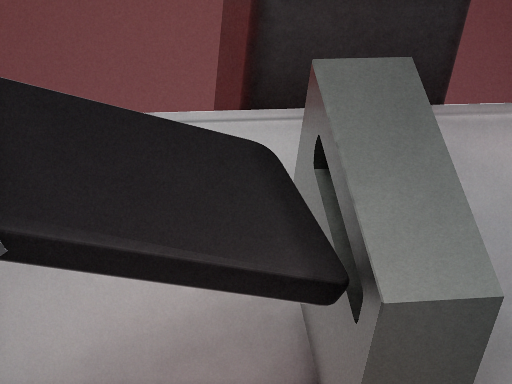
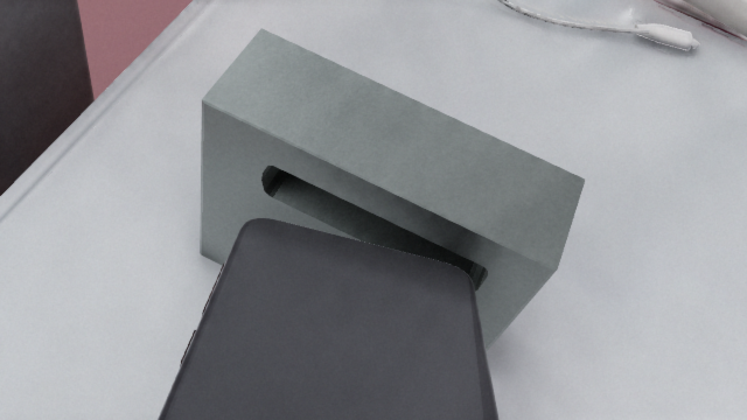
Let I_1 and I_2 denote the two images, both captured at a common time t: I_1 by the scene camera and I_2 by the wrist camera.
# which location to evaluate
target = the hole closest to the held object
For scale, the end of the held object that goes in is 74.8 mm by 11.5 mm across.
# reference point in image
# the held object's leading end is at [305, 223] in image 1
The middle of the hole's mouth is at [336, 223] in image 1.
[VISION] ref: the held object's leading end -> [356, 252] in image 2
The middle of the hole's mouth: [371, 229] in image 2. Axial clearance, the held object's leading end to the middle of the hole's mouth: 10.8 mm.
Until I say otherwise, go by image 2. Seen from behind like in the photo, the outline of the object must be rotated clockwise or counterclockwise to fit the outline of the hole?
clockwise
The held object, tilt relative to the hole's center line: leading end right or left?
left
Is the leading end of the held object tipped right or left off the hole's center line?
left
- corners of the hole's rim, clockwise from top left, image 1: [317, 129], [364, 294], [356, 328], [312, 163]
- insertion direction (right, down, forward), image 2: [0.39, -0.72, 0.58]
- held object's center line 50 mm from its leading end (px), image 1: [194, 201]
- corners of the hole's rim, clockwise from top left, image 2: [264, 161], [491, 270], [474, 295], [260, 191]
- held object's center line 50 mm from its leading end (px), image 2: [348, 347]
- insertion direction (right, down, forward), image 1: [0.98, -0.04, 0.17]
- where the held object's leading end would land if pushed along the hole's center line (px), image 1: [336, 221]
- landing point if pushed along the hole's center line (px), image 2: [370, 227]
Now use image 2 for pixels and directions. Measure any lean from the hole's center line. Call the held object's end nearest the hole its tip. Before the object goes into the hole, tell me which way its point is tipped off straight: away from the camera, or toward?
Away
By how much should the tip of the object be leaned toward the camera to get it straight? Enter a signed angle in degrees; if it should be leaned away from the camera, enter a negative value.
31.1°
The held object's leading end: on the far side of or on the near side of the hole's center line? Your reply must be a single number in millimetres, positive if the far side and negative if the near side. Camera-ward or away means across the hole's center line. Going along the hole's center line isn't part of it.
-1
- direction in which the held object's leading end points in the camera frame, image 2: [0.02, -0.43, 0.90]
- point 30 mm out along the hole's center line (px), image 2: [332, 301]
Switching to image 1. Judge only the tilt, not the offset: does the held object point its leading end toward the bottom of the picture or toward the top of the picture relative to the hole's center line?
down
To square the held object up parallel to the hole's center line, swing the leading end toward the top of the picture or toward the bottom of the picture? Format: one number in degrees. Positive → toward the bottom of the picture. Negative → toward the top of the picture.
-10.1
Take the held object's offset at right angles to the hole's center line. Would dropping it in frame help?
Yes
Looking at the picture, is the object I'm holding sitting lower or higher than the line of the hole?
higher
